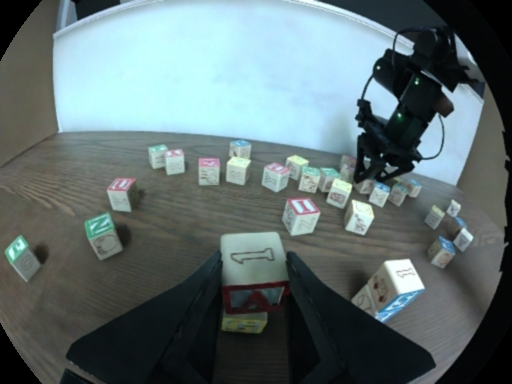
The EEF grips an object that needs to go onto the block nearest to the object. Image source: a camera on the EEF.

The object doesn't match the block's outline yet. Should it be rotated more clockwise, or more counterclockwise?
It should be rotated more clockwise.
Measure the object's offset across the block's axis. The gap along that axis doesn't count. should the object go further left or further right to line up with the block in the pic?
further left
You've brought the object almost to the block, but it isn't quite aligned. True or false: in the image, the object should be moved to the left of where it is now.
True
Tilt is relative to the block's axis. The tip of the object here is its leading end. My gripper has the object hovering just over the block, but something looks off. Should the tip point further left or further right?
Further left.
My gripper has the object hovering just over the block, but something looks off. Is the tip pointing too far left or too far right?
Too far right.
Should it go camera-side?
No.
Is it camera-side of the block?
Yes.
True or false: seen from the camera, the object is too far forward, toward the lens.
True
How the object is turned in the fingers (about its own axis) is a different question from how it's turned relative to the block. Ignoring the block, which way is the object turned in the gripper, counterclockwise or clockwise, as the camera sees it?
It's turned counterclockwise in the gripper.
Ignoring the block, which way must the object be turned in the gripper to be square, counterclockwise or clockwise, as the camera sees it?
It must be turned clockwise in the gripper.
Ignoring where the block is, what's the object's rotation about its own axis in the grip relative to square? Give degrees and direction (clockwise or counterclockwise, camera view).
8° counterclockwise
